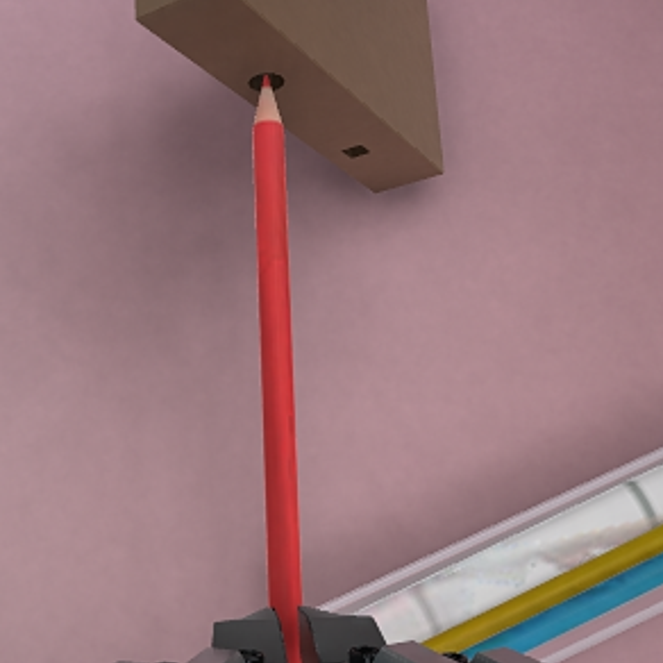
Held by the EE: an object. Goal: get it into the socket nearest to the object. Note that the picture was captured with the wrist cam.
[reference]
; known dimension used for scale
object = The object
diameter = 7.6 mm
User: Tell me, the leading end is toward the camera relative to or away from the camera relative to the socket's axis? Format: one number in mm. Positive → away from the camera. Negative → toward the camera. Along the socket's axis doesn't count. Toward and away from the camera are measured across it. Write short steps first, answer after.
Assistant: Leading end at (266, 75), socket at (266, 82)
Gap along the axis ≈ 1.9 mm
Pushed straight in, it lands at (265, 68)
Its miss has a component of 14.1 px toward the camera
Scale that way ≈ 2.1 px/mm
Offset = 14.1 / 2.1 = 6.7 mm
Answer: -6.7

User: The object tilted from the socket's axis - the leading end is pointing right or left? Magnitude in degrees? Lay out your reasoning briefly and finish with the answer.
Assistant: Leading end at (266, 75)
50 mm back along its center line: (273, 275)
If it were straight, that would be at (276, 270)
The difference has a component of 3.4 px left
At about 4.32 px/mm, that's 3.4 / 4.32 = 0.8 mm
Its back end leans asin(0.8 / 50) = 1° that way, so its leading end points right
Answer: 1° right

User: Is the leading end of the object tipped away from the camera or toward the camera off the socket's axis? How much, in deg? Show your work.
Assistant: If it were straight, the object would be seen about 60° from end-on
It's seen about 64° from end-on
Its back end leans 64 - 60 = 4° away from the camera, so its leading end points toward the camera
Answer: 4° toward
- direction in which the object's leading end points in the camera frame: [-0.03, -0.98, 0.19]
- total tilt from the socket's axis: 4°
